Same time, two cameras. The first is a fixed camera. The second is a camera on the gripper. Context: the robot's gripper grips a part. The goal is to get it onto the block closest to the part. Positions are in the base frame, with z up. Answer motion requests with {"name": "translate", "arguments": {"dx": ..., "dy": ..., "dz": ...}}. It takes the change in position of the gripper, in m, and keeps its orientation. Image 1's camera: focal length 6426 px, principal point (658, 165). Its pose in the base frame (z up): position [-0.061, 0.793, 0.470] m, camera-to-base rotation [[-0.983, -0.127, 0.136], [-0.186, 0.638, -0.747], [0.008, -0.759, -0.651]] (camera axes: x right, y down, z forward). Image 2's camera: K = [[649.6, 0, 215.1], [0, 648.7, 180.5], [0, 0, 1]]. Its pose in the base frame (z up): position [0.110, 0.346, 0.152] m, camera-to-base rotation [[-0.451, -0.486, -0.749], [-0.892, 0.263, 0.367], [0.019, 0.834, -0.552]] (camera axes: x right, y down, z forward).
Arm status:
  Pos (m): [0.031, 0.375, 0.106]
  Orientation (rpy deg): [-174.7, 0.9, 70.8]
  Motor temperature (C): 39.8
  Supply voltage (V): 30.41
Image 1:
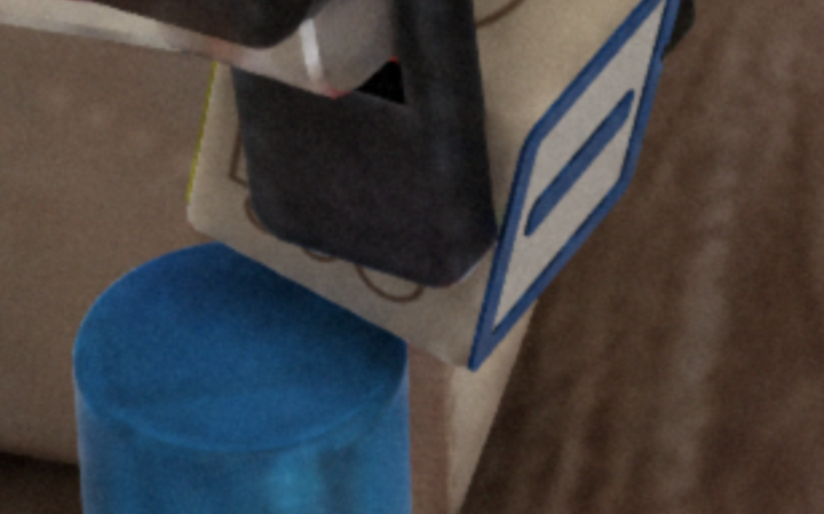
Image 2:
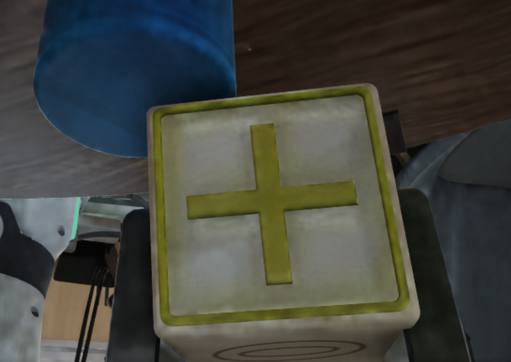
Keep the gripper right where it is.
{"name": "translate", "arguments": {"dx": 0.000, "dy": 0.000, "dz": 0.000}}
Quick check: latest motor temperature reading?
39.8 C
